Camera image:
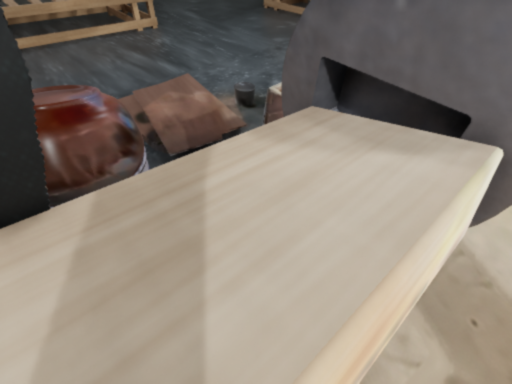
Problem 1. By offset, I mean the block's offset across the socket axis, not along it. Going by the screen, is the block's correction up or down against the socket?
The correction is up on the screen.
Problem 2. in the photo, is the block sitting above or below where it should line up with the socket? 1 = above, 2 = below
2
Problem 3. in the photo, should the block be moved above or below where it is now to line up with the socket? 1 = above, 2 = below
1
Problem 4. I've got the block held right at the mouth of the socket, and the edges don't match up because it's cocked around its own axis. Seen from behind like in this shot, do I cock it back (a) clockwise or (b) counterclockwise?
a
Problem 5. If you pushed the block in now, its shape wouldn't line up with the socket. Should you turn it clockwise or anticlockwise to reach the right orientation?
Turn it clockwise.
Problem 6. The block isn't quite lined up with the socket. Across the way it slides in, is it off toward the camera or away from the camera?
toward
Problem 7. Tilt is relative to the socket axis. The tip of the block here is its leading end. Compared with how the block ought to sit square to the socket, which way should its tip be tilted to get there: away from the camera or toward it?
Toward it
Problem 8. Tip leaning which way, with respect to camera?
Away from the camera.
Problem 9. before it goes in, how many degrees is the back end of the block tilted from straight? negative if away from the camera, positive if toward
+4°
